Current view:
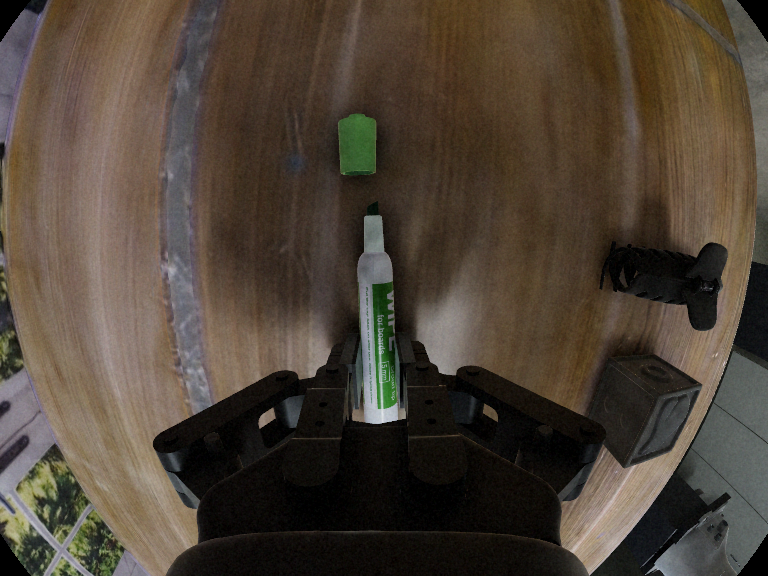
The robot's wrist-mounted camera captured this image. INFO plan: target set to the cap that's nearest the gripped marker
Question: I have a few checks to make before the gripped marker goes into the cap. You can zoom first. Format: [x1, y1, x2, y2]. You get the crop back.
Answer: [330, 160, 450, 280]
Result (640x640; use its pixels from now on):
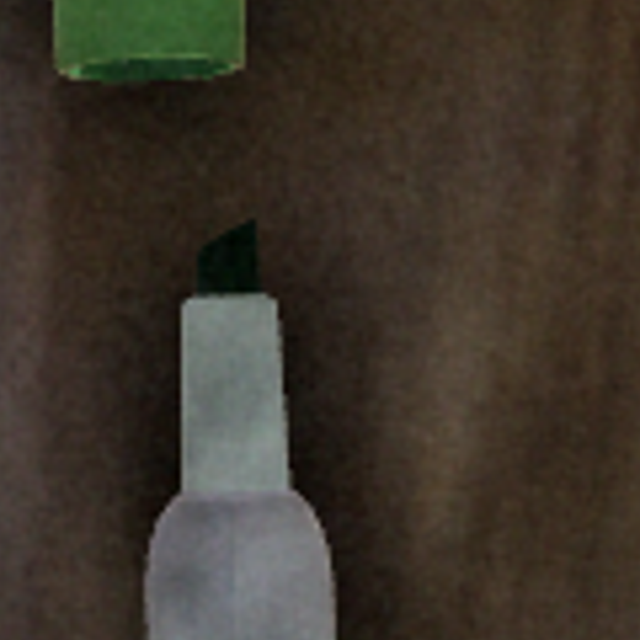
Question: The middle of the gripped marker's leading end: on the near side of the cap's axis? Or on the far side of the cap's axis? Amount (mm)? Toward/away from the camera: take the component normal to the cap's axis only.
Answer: Unclear from this view: probably between 1 mm to the near side and 13 mm to the far side. A closer look or another angle would help.
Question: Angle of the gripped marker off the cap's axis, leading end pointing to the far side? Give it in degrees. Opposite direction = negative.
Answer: +2
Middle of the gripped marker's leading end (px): (236, 219)
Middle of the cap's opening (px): (151, 69)
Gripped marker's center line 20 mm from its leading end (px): (245, 454)
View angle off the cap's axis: 82°
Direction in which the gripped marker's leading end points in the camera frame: [-0.03, -0.98, -0.20]
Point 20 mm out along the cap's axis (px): (158, 306)
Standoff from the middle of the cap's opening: 13 mm
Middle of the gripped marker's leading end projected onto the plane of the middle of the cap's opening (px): (232, 70)
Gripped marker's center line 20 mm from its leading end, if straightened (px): (244, 454)
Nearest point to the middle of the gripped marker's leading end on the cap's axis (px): (155, 221)
